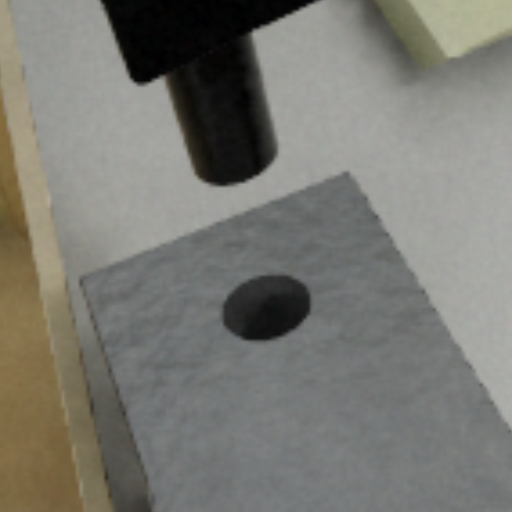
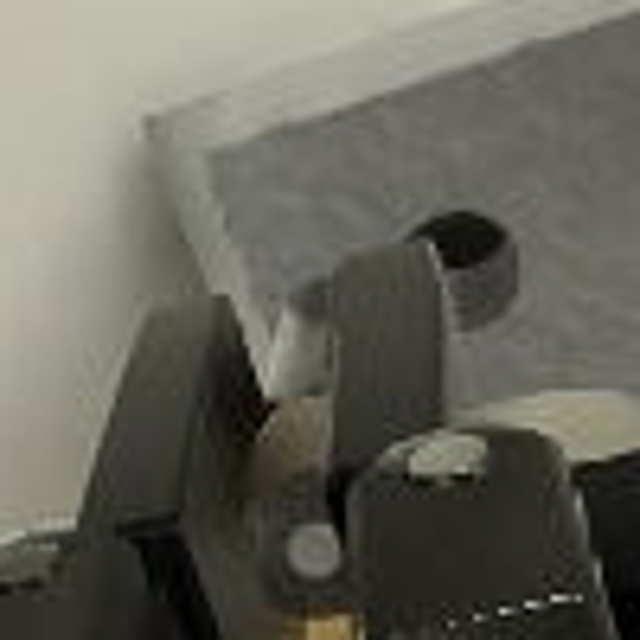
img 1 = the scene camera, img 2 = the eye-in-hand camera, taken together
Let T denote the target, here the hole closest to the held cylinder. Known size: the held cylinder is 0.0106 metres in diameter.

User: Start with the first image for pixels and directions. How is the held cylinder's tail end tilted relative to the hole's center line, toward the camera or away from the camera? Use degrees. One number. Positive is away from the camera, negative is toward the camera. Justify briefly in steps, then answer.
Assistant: Leading end at (235, 156)
10 mm back along its center line: (216, 88)
If it were straight, that would be at (219, 88)
The difference has a component of 0.4 px away from the camera
At about 5.31 px/mm, that's 0.4 / 5.31 = 0.1 mm
Its tail end leans asin(0.1 / 10) = 1° that way, so its leading end points toward the camera
So: +1
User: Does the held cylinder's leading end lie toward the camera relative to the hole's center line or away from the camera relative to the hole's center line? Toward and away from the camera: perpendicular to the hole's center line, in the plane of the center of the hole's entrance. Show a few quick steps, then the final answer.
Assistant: The first image: leading end at (235, 156), hole at (266, 307)
The second image: leading end at (342, 333), hole at (459, 272)
Let g be the gap along the axis, d the offset away from the first image's camera, and s the offset to the right in the first image
s ≈ 0.8 mm
In the first image it looks 18.5 mm out along the axis: 0.69 g + 0.72 d = 18.5
In the second image it looks -9.9 mm across the axis (right is positive): -0.99 d - 0.12 s = -9.9
Solving: g = 16.5 mm, d = 9.9 mm
So: away
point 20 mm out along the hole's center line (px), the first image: (236, 188)
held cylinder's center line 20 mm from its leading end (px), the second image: (332, 417)
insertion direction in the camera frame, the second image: [0.02, -0.33, 0.94]
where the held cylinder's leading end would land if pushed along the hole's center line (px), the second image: (349, 282)
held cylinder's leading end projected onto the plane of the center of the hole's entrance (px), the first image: (259, 252)
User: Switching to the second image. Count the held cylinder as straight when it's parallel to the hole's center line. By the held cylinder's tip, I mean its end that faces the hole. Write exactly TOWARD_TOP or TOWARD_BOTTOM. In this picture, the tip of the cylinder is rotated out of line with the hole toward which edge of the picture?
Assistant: TOWARD_TOP
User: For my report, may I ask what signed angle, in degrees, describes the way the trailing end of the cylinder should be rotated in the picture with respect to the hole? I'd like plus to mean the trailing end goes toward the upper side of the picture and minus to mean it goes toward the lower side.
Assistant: +2°
